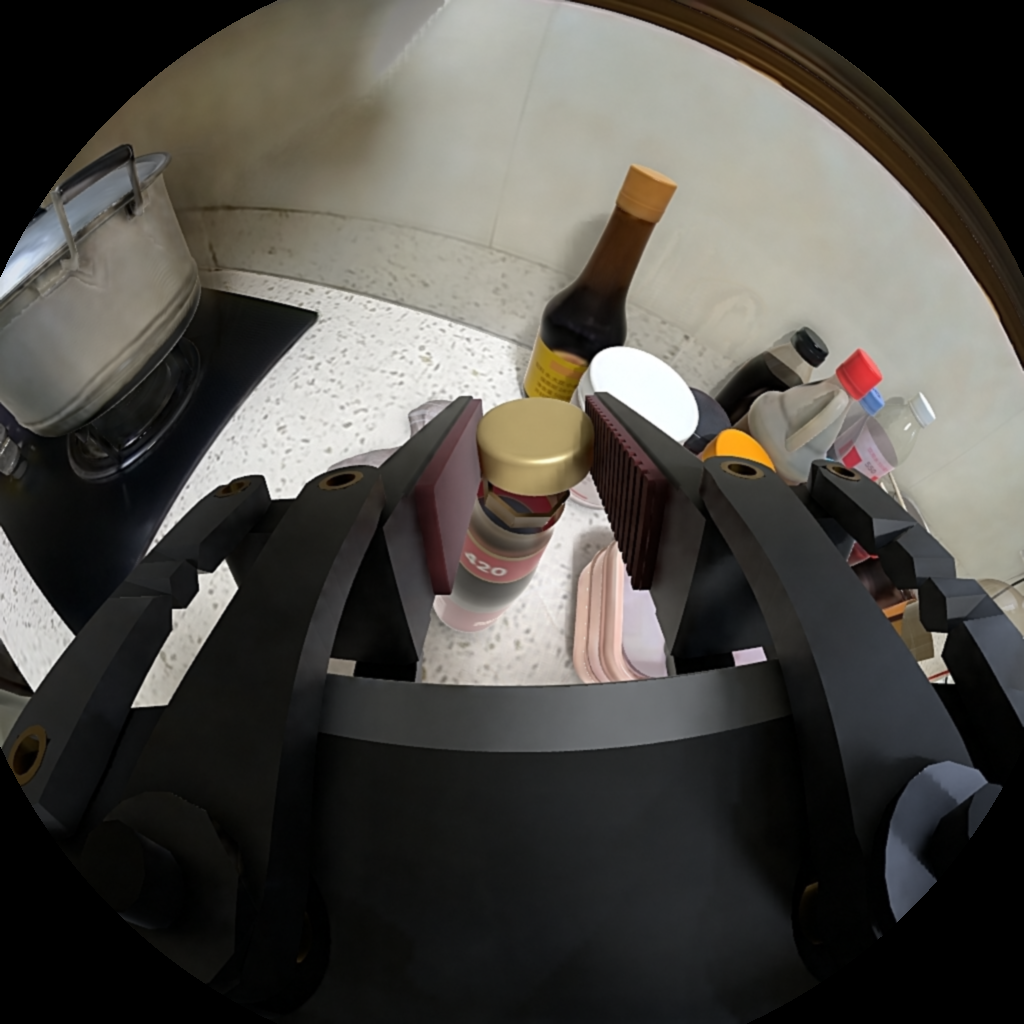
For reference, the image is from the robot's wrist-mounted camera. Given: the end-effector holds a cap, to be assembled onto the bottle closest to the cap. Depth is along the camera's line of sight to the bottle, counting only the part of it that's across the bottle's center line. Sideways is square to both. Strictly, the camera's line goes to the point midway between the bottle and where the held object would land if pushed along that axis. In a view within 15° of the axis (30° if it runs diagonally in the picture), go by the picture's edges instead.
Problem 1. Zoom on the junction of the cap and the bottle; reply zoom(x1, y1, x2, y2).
zoom(450, 390, 620, 560)
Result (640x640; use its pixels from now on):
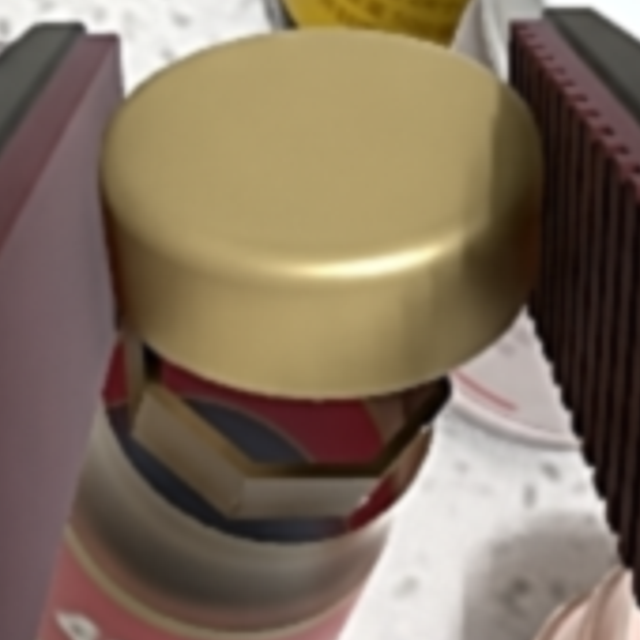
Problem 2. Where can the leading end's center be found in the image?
(323, 256)
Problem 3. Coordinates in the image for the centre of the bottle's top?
(296, 334)
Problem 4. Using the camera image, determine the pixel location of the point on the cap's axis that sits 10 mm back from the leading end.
(320, 150)
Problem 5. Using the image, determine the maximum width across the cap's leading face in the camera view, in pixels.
426
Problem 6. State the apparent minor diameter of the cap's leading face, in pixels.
262
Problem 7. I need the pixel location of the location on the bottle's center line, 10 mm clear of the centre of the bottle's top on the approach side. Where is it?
(328, 272)
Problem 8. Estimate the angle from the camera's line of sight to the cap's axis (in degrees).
52
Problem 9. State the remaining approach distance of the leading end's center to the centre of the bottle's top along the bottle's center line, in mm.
9 mm
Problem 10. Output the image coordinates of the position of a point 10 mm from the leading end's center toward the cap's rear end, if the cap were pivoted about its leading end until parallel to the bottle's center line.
(358, 184)
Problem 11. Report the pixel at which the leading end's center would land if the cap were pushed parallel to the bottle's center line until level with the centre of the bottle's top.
(293, 315)
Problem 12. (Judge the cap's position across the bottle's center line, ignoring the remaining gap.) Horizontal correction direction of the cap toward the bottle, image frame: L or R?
R
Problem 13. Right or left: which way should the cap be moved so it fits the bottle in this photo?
right
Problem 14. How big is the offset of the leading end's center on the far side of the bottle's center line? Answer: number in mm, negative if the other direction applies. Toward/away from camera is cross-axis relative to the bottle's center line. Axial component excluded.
2
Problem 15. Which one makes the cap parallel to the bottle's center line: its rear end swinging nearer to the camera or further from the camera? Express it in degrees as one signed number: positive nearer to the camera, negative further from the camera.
13
